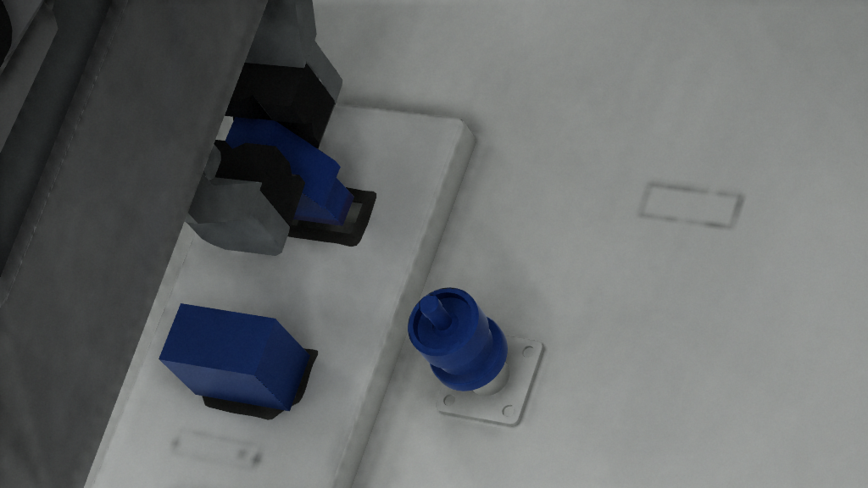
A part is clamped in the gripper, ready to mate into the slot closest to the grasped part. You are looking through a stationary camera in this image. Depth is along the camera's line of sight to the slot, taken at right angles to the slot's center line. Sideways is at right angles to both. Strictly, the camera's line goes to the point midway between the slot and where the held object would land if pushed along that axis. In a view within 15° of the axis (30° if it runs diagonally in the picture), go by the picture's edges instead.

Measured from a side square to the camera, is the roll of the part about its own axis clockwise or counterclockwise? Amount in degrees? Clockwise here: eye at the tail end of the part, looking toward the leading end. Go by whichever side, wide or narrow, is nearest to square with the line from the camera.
31° counterclockwise
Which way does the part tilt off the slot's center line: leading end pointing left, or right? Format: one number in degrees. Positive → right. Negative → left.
3
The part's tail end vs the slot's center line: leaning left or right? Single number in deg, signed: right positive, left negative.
-3
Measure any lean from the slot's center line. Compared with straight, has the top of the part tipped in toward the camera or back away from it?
It has tipped 4 degrees back away from the camera.
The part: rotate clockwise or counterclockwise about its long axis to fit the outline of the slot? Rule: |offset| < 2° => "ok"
ok
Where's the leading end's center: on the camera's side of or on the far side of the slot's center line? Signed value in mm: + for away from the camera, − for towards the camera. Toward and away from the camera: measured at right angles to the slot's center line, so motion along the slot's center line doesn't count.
-0.5
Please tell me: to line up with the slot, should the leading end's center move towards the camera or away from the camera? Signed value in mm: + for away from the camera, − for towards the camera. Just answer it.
0.5
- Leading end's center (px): [310, 206]
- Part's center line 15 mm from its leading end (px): [274, 168]
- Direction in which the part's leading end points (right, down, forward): [0.42, 0.47, 0.78]
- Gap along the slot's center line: 3.1 mm
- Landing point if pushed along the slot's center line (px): [316, 213]
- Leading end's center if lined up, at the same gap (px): [309, 204]
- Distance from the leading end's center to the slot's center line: 0.5 mm
